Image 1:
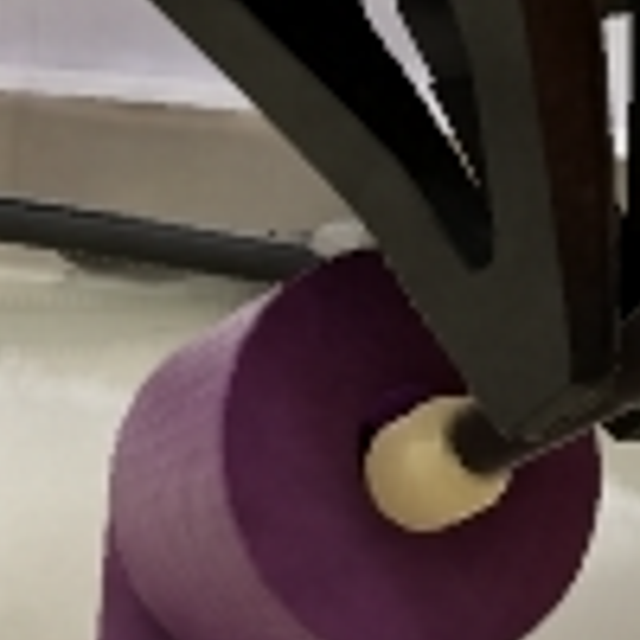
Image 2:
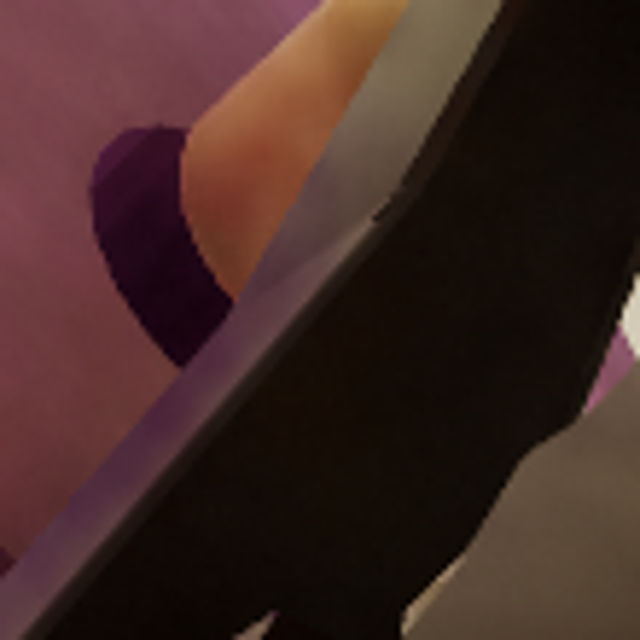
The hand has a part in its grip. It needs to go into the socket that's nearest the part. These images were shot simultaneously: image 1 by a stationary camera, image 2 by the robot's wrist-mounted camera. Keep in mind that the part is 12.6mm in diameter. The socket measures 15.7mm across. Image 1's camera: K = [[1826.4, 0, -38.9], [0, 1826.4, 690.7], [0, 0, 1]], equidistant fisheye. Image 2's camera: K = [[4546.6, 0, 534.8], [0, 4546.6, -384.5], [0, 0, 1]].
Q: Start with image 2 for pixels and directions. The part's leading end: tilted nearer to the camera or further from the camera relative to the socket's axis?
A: further

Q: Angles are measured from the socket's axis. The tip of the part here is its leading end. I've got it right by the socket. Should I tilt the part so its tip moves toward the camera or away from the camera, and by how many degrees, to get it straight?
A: Tip toward the camera, 6°

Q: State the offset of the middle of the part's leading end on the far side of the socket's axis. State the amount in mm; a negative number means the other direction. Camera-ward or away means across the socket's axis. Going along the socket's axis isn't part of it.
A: 3

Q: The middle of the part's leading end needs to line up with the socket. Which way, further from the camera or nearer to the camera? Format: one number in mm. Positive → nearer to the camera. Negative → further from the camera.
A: 3
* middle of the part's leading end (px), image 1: (411, 478)
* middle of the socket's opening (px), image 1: (421, 454)
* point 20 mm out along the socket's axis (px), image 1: (506, 427)
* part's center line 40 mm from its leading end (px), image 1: (607, 378)
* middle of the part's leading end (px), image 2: (288, 251)
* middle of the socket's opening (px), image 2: (248, 285)
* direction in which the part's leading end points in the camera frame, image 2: [-0.63, 0.61, 0.49]
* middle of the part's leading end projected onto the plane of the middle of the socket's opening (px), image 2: (280, 259)
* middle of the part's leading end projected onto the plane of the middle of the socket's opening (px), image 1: (409, 478)

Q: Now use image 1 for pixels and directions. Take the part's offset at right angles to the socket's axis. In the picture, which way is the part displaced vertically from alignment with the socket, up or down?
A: Down

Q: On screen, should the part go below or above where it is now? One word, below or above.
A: above
